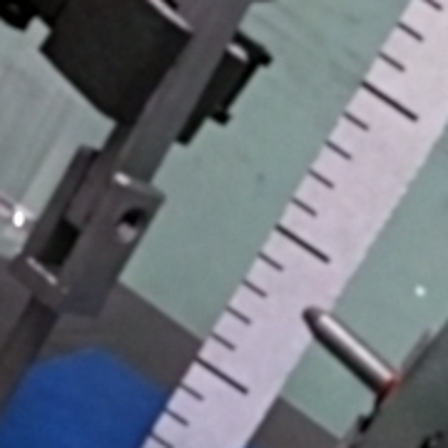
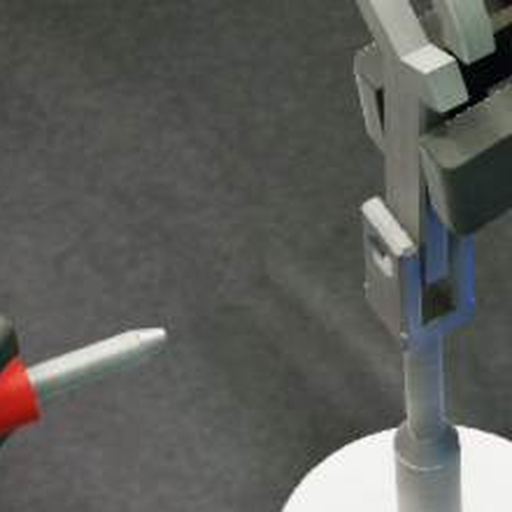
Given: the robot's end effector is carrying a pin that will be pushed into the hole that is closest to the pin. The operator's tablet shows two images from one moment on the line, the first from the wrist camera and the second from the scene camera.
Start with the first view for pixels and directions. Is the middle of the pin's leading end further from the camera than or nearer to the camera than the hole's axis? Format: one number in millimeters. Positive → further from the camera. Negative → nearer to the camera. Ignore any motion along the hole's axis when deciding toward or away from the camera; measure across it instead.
-1.6
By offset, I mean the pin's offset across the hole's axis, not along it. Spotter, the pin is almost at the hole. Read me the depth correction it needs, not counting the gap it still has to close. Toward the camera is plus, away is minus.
-1.6 mm
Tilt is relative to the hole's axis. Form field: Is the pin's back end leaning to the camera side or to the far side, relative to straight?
The back end leans 8° to the camera side.
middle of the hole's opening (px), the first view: [130, 224]
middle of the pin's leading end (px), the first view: [307, 311]
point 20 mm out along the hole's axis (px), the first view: [210, 290]
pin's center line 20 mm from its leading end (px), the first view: [389, 386]
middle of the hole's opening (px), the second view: [381, 255]
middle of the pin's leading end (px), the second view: [166, 335]
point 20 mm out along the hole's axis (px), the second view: [266, 314]
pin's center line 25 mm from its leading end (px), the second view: [7, 393]
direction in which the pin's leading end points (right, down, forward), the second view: [0.93, -0.34, 0.12]
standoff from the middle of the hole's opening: 36.7 mm
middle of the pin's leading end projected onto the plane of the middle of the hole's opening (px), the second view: [379, 226]
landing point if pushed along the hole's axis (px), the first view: [152, 186]
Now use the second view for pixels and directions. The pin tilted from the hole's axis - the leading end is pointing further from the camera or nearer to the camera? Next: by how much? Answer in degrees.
nearer, 6°
